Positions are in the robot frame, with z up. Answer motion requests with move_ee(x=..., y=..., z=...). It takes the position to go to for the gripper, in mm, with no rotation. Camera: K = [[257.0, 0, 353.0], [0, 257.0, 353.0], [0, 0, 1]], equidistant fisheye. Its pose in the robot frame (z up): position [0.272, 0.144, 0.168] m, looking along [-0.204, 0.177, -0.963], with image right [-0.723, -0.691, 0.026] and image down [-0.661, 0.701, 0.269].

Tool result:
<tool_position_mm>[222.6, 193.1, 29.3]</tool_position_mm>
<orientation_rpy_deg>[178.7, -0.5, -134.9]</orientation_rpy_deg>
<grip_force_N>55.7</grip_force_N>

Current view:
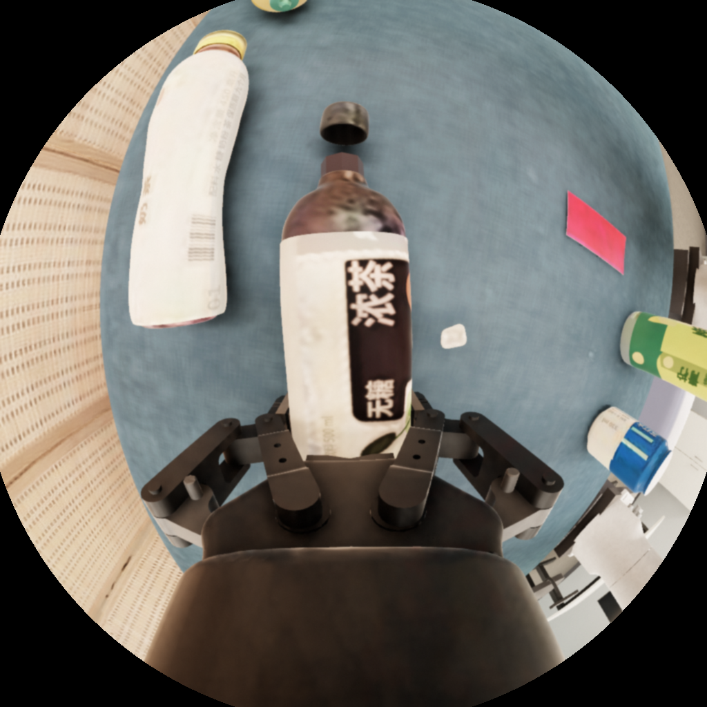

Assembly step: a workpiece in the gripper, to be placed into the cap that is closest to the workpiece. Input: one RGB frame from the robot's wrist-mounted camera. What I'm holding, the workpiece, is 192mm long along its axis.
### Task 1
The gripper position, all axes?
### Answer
[222.6, 193.1, 29.3]
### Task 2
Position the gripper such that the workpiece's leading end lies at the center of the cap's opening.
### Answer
move_ee(x=236.4, y=177.5, z=28.9)
